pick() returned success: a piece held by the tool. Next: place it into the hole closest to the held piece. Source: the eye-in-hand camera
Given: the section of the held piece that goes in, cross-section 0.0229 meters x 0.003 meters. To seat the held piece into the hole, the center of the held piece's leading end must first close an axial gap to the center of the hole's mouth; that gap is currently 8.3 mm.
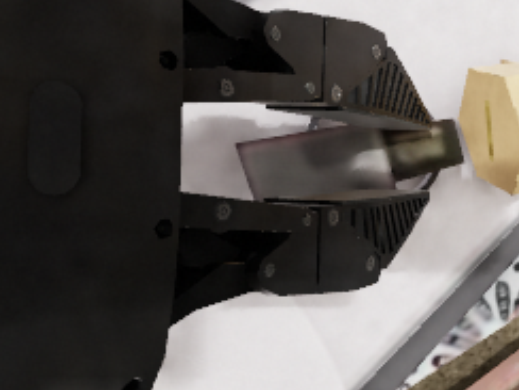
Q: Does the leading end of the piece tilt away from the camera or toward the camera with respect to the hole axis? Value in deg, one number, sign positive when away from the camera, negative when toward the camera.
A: 0

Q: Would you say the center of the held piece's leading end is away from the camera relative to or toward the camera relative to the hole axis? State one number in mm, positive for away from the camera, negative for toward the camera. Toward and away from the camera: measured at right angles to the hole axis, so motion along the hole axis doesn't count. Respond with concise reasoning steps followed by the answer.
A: Leading end at (459, 140), hole at (489, 131)
Gap along the axis ≈ 8.3 mm
Pushed straight in, it lands at (474, 137)
Its miss has a component of 15.5 px away from the camera
Scale that way ≈ 0.97 px/mm
Offset = 15.5 / 0.97 = 16.0 mm
Answer: 16.0
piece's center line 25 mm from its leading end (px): (409, 151)
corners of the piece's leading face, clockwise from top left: (453, 117), (456, 117), (465, 163), (462, 162)
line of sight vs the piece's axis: 65 deg
